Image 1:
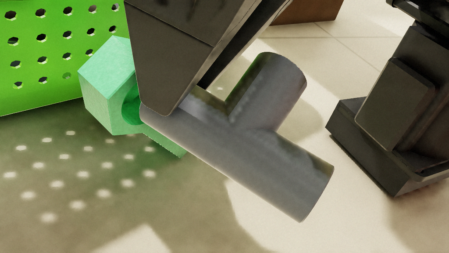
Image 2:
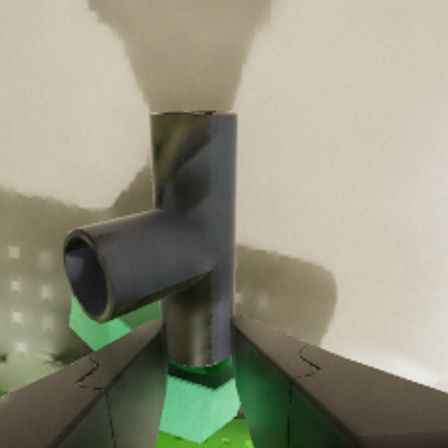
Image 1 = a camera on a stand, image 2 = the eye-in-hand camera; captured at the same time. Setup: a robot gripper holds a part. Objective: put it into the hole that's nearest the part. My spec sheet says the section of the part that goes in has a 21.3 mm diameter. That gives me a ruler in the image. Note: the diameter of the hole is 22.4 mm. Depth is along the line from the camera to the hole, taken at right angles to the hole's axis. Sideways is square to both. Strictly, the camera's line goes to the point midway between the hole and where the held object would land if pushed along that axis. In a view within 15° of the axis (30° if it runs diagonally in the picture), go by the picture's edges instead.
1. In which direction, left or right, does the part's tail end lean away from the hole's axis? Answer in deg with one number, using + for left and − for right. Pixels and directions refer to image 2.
13.5
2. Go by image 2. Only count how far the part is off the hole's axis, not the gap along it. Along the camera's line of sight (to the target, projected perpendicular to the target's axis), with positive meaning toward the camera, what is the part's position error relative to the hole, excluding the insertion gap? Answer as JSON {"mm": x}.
{"mm": 5}
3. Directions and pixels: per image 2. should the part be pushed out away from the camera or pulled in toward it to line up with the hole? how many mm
pushed out away from the camera, 5 mm
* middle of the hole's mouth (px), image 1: (147, 100)
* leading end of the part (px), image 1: (158, 96)
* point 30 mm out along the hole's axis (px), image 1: (201, 147)
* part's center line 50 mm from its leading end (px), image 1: (277, 170)
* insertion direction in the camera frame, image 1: [-0.71, -0.56, 0.43]
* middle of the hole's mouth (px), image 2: (195, 349)
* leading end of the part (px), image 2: (198, 345)
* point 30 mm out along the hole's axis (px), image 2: (217, 262)
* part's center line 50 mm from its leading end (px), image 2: (194, 175)
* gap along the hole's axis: 5 mm
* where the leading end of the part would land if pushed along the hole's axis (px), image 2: (194, 358)
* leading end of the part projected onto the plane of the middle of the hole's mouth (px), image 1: (150, 89)
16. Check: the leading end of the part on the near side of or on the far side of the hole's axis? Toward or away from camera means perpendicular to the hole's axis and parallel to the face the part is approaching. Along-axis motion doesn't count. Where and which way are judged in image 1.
near side
